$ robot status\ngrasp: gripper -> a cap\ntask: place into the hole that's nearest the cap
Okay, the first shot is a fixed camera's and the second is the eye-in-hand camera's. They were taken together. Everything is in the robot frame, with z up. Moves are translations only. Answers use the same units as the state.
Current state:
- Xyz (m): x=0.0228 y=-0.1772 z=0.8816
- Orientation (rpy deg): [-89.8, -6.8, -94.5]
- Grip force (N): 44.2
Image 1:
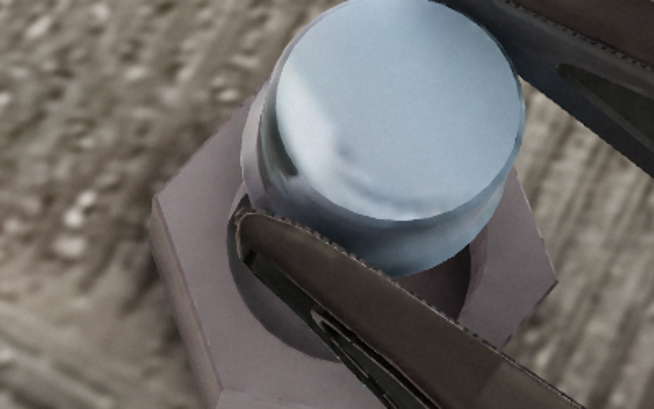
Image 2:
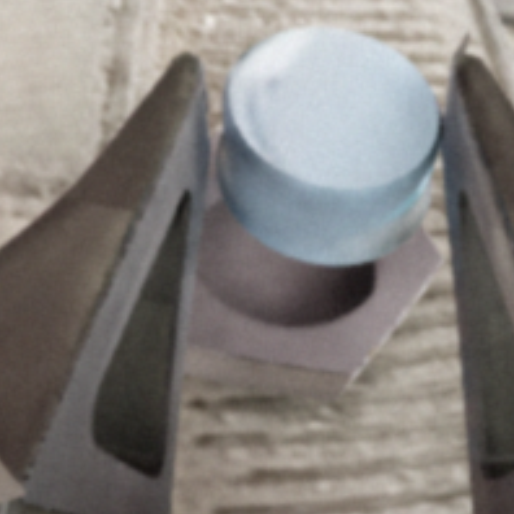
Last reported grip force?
44.2 N
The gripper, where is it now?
x=0.0228 y=-0.1772 z=0.8816
